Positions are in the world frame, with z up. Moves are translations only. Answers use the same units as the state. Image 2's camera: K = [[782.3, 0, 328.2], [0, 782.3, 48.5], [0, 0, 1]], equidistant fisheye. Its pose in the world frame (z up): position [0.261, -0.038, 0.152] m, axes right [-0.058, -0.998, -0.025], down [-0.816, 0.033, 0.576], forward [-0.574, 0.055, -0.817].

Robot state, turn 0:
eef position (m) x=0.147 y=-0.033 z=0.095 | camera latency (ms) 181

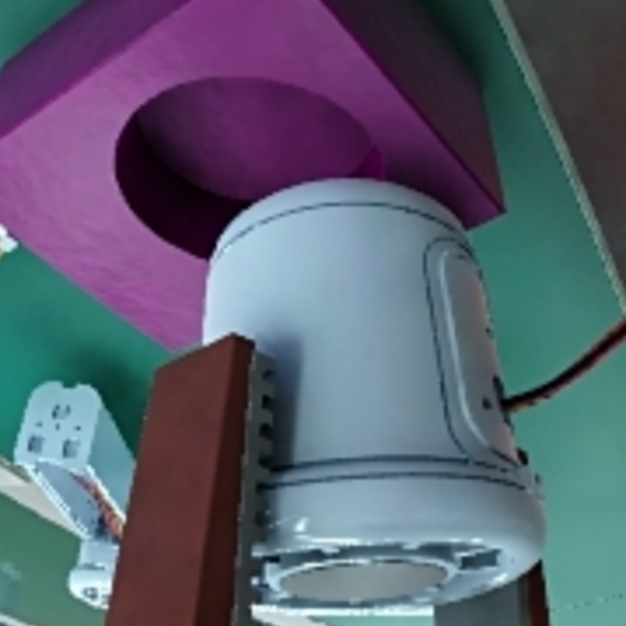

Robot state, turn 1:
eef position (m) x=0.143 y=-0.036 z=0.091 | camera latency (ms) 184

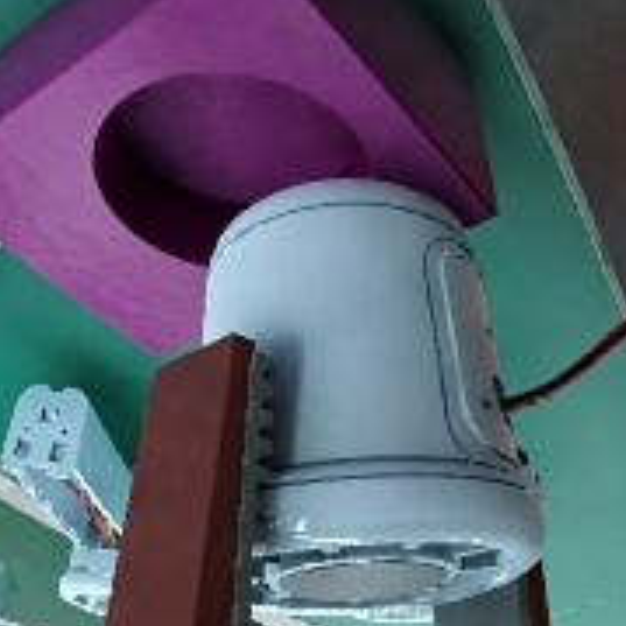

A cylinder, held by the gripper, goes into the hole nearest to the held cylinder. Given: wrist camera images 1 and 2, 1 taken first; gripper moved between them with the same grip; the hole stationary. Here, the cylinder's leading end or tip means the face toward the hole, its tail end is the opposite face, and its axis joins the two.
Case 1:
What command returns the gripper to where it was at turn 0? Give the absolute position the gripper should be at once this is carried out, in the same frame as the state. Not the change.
x=0.147 y=-0.033 z=0.095

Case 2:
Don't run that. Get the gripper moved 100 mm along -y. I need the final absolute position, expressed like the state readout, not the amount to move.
x=0.143 y=-0.136 z=0.091

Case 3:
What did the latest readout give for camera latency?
184 ms
